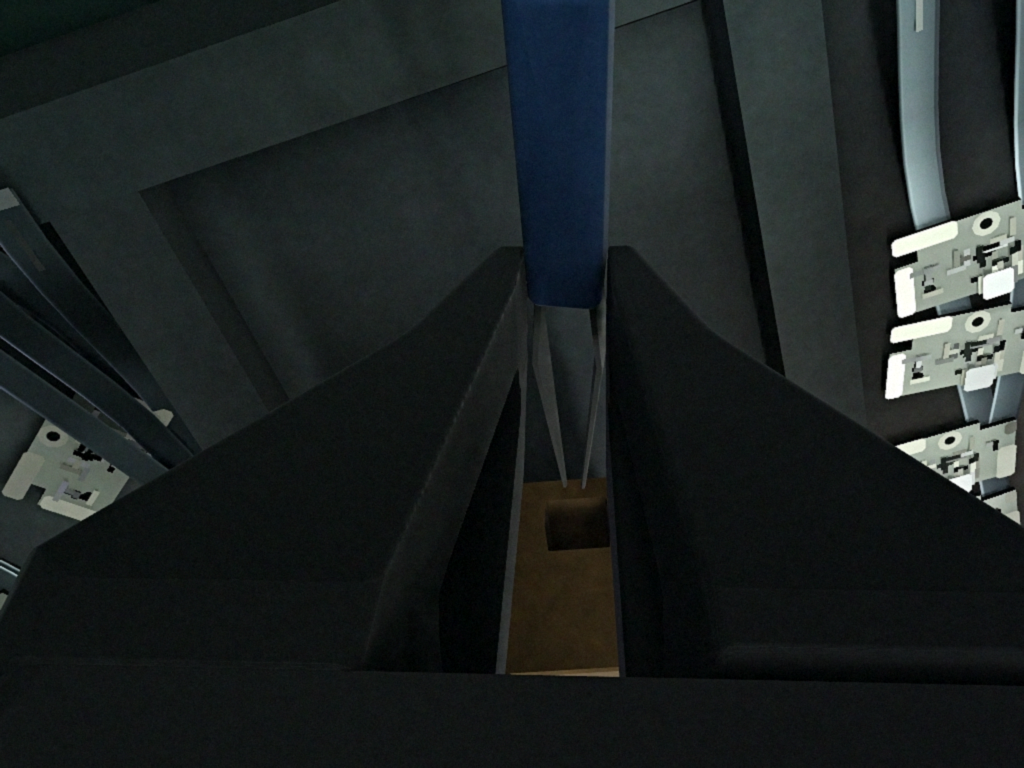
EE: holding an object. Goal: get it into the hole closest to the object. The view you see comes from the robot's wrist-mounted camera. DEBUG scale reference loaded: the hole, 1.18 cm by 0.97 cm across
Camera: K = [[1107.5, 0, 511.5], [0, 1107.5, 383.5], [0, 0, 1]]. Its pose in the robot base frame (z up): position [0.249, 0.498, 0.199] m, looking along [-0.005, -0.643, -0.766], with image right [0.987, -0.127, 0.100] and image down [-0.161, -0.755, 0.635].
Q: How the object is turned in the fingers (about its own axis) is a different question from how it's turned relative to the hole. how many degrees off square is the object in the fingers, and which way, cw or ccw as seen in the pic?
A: 5° cw
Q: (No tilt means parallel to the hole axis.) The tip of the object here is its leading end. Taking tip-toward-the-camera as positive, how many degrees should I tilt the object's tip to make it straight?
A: 2 degrees
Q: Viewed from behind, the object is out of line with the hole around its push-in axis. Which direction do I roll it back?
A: Counterclockwise
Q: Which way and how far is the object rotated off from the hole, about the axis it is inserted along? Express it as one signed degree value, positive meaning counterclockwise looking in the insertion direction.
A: -9°
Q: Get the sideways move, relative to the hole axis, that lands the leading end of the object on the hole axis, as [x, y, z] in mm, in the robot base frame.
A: [0.0, 0.0, 0.0]
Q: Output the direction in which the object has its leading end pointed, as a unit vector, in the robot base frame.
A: [-0.02, -0.92, -0.39]
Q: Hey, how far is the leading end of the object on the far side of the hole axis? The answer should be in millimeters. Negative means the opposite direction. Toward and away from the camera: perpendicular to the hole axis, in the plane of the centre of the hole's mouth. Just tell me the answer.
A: 0.0
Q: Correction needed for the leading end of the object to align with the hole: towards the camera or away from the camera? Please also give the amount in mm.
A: 0.0 mm
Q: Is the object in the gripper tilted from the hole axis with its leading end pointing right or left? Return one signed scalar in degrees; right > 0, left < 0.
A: -1
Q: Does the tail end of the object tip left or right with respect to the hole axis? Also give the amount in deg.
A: right, 1°
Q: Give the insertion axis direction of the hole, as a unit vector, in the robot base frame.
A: [0.00, -0.94, -0.35]
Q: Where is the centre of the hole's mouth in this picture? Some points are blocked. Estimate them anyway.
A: x=577, y=523
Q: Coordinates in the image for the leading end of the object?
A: x=574, y=485
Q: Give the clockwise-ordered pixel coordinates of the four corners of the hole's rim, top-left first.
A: x=543, y=500, x=607, y=496, x=612, y=546, x=546, y=551
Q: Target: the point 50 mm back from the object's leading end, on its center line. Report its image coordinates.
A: x=570, y=339
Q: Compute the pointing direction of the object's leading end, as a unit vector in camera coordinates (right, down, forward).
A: [0.06, 0.45, 0.89]
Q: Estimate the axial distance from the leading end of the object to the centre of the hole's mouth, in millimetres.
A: 17.0 mm
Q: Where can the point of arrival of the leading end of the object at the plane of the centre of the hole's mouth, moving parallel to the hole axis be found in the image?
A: x=577, y=523
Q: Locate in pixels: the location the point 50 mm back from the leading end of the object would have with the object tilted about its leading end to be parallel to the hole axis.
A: x=560, y=326
